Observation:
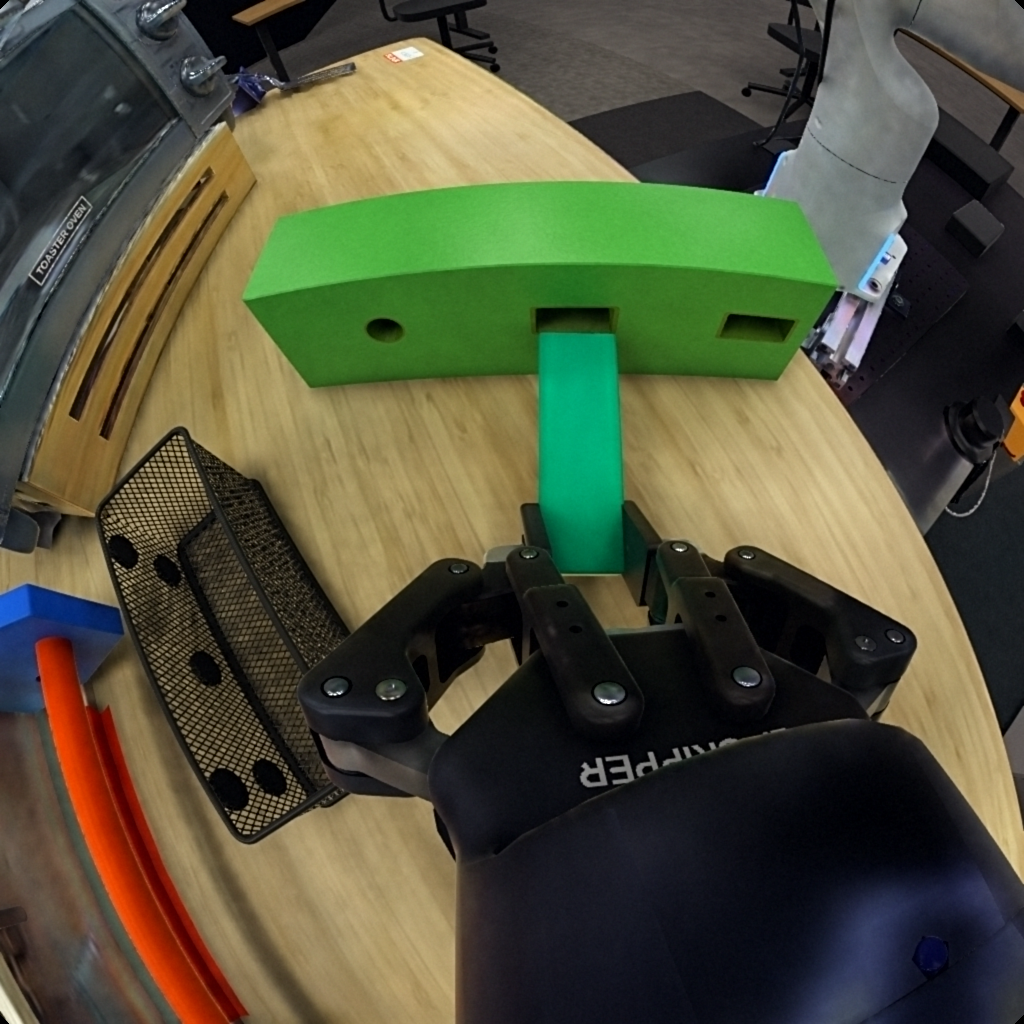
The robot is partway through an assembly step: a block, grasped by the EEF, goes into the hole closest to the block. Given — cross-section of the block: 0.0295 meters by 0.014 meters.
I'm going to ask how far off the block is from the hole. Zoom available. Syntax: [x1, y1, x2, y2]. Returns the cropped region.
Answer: [470, 250, 820, 600]
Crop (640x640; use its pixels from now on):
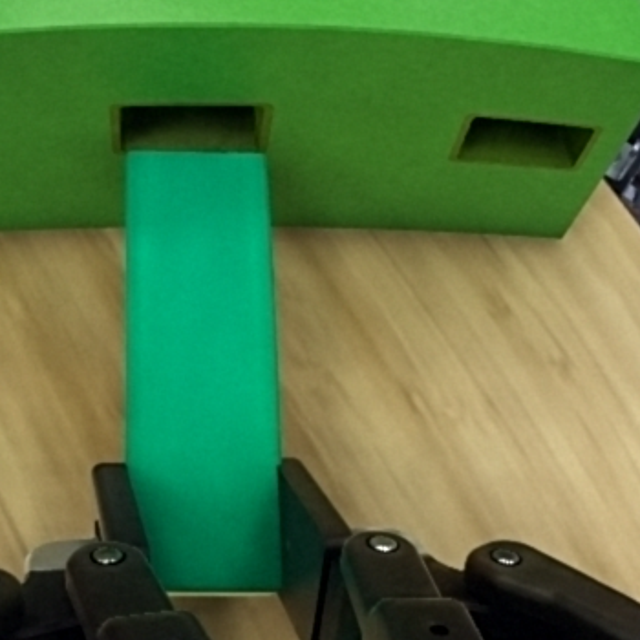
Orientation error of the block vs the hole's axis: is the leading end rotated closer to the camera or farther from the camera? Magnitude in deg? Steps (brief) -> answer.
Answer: If it were straight, the block would be seen about 52° from end-on
It's seen about 60° from end-on
Its back end leans 60 - 52 = 8° farther from the camera, so its leading end points closer to the camera
Final answer: Closer, 8°
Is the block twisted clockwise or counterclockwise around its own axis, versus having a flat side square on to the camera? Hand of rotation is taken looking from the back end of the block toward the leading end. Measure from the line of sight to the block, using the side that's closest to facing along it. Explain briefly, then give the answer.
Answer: Across its leading end, its midline runs from [125, 165] to [262, 167]
Square to the camera, that would run from [126, 168] to [262, 165]
So it's rolled about 4° clockwise
Final answer: Clockwise
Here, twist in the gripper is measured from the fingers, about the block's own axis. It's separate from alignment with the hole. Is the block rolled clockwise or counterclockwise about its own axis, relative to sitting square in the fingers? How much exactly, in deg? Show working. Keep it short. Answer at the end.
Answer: Across its leading end, its midline runs from [125, 165] to [262, 167]
Square in the fingers, that would run from [126, 162] to [261, 171]
So it's rolled about 6° counterclockwise
Final answer: Counterclockwise, 6°
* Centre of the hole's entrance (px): [190, 129]
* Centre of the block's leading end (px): [194, 166]
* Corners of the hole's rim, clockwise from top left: [117, 106], [265, 106], [258, 151], [120, 152]
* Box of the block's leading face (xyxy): [125, 149, 266, 183]
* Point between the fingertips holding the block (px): [194, 505]
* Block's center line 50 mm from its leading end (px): [200, 387]
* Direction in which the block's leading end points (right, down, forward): [0.02, -0.98, 0.18]
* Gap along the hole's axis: 9.1 mm
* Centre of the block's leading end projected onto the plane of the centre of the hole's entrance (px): [192, 134]
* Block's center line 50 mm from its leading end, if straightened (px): [205, 375]
